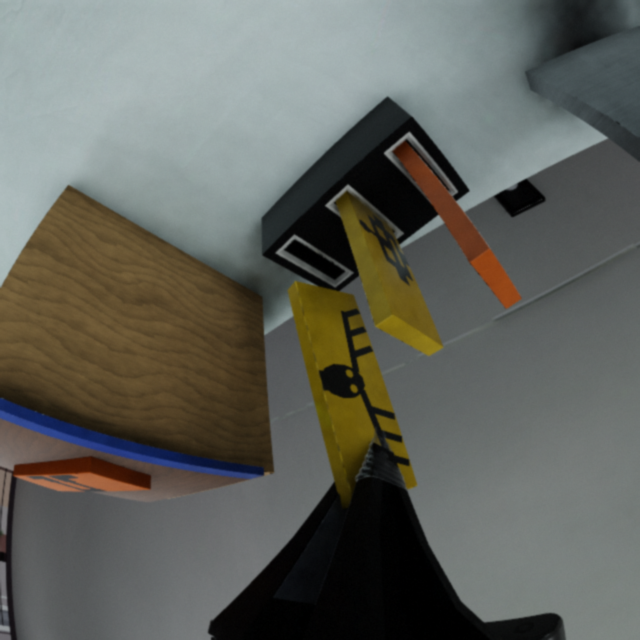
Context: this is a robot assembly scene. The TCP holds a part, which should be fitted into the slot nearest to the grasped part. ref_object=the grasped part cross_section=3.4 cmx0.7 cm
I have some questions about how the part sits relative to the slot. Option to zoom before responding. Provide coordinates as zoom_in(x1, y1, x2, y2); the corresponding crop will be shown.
zoom_in(180, 150, 510, 480)
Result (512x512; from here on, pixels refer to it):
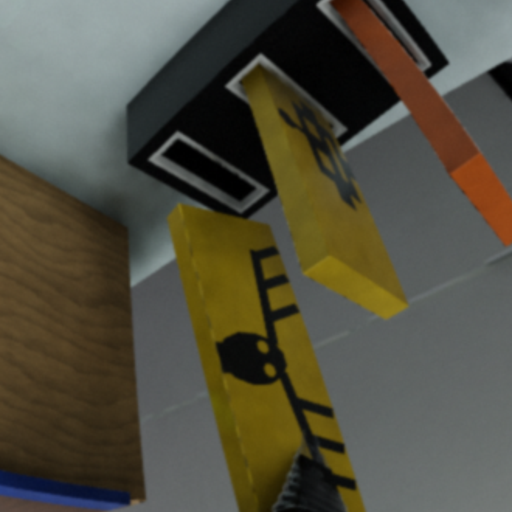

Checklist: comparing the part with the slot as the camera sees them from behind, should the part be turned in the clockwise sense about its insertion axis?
Yes

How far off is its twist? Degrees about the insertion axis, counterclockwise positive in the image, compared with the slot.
+10

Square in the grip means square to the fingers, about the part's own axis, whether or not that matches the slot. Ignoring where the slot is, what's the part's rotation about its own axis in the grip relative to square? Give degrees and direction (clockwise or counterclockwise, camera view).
6° counterclockwise

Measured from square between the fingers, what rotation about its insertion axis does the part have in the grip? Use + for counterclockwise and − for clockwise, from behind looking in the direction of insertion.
6°

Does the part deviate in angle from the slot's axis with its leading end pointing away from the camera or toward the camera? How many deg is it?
toward, 7°
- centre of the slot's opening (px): (211, 175)
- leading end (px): (220, 220)
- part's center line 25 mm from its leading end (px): (242, 293)
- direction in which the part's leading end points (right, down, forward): [-0.24, -0.83, 0.50]
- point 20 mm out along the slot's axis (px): (220, 221)

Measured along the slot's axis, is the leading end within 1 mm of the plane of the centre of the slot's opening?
no
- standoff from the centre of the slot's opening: 20 mm
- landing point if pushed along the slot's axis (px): (211, 175)
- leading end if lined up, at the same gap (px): (220, 220)
